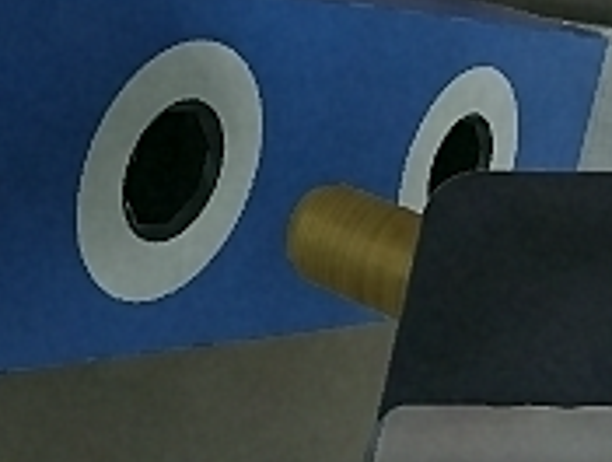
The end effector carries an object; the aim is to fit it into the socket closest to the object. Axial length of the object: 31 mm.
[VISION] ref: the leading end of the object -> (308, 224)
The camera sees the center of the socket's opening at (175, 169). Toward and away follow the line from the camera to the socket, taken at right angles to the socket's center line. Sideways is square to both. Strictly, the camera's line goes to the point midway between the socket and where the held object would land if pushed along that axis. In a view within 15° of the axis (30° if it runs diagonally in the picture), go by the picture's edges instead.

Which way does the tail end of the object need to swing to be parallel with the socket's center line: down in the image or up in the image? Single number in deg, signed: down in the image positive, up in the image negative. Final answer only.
-1.2

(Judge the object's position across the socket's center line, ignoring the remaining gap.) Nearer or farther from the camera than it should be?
farther

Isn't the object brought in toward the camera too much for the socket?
No
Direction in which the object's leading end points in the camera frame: [-0.82, -0.22, 0.53]
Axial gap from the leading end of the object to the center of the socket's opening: 9.4 mm
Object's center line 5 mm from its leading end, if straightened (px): (359, 244)
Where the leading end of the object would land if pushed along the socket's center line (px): (218, 189)
